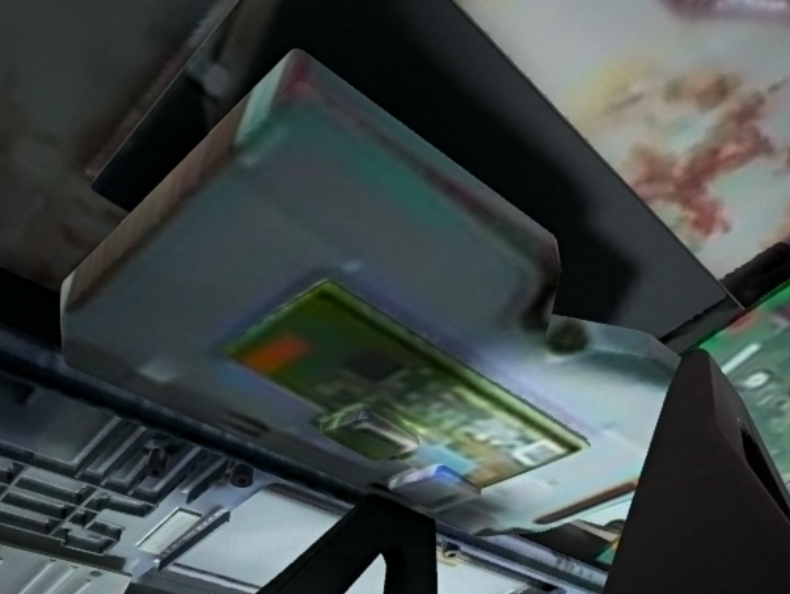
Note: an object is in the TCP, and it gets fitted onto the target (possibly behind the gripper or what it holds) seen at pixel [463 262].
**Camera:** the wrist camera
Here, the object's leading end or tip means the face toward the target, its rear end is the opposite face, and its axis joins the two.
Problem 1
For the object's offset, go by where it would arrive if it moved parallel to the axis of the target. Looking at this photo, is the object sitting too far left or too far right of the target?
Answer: It's sitting too far left.
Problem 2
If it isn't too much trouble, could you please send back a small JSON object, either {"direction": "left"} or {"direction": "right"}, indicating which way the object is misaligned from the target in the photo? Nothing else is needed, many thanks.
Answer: {"direction": "left"}
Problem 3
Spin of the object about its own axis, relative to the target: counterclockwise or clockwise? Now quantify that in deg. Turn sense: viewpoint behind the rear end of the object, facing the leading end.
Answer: 1 degree clockwise
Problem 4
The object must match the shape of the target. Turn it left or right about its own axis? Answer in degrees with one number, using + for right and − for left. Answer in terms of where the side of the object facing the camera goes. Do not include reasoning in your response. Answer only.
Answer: -1
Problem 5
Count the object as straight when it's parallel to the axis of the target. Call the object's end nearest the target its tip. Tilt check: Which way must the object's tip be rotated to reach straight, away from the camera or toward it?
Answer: The tip must be rotated 6° away from the camera.
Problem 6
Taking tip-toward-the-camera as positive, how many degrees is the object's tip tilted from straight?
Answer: 6 degrees
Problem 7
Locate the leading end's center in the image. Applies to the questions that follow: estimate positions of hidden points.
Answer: (448, 378)
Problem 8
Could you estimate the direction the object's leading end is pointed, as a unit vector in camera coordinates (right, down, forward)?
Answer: [-0.05, -0.82, 0.57]
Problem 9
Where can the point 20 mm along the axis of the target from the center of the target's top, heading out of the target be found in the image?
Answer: (475, 332)
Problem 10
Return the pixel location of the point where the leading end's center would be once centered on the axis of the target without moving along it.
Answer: (482, 375)
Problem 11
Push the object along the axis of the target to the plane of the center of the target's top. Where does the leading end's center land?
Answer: (434, 265)
